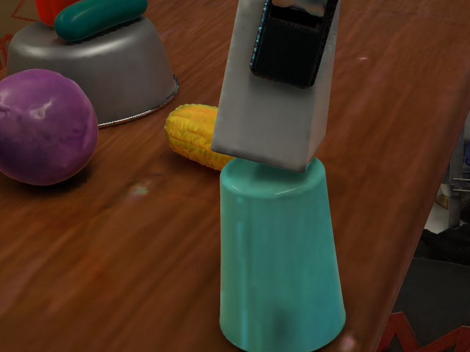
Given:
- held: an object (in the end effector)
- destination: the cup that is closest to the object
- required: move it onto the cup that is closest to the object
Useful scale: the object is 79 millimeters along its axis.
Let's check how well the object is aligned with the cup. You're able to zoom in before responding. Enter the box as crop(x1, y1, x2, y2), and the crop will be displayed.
crop(180, 70, 350, 240)
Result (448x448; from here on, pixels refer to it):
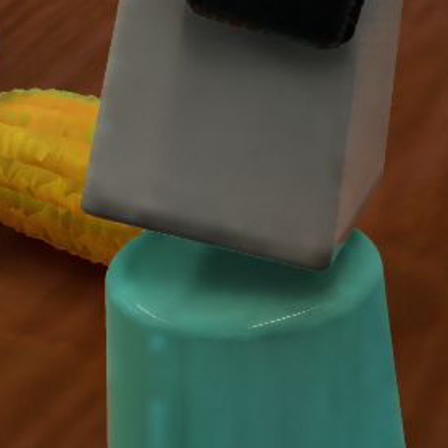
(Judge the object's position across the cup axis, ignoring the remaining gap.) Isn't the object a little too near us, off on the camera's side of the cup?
No
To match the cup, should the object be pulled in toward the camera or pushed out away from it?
Pulled in
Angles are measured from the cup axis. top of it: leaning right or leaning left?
right
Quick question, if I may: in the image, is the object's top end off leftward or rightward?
It is off 12° rightward.
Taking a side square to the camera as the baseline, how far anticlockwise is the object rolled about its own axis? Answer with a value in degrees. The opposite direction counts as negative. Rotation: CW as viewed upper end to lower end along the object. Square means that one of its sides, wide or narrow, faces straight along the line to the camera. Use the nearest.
-12
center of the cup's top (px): x=242, y=259
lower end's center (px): x=234, y=199
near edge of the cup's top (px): x=246, y=323
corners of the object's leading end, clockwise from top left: x=154, y=129, x=383, y=184, x=326, y=277, x=75, y=215
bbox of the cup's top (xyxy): [107, 201, 378, 323]
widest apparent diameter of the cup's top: 272 px
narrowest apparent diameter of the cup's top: 121 px
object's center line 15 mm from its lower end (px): x=250, y=99
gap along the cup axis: 6.5 mm
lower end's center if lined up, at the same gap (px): x=239, y=216
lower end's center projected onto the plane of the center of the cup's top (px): x=237, y=241
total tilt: 12°
